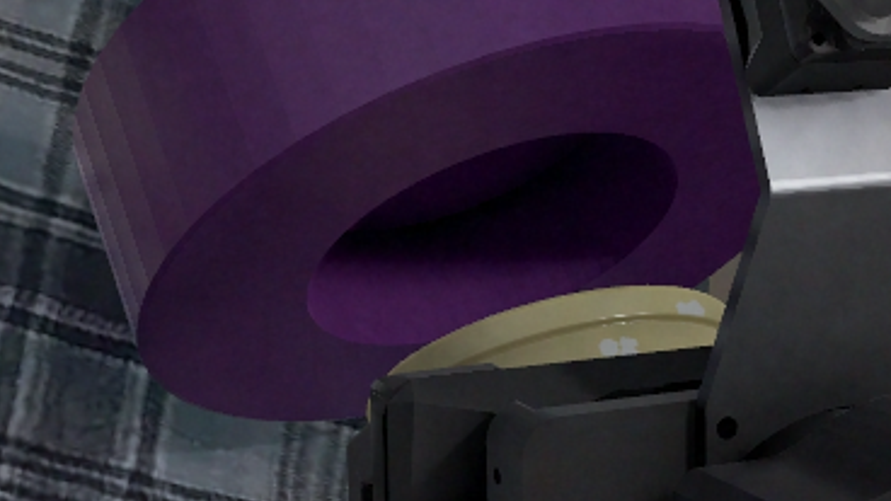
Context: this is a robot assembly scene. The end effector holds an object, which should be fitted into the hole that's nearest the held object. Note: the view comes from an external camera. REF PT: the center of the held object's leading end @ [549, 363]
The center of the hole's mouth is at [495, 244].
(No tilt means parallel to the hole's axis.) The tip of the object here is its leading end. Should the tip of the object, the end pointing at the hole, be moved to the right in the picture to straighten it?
No
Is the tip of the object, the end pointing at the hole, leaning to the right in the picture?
Yes
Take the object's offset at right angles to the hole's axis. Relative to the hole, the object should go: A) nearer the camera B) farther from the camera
B
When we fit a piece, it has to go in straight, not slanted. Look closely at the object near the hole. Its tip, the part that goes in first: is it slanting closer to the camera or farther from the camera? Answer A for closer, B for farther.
A
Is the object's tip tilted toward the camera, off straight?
Yes.
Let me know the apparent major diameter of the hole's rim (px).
394
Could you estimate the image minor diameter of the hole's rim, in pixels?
165
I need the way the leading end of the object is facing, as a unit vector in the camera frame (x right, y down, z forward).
[-0.26, -0.90, 0.36]
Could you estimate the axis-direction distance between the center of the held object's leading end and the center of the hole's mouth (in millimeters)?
33.8
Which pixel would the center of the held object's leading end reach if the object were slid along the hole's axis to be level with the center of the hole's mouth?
[488, 213]
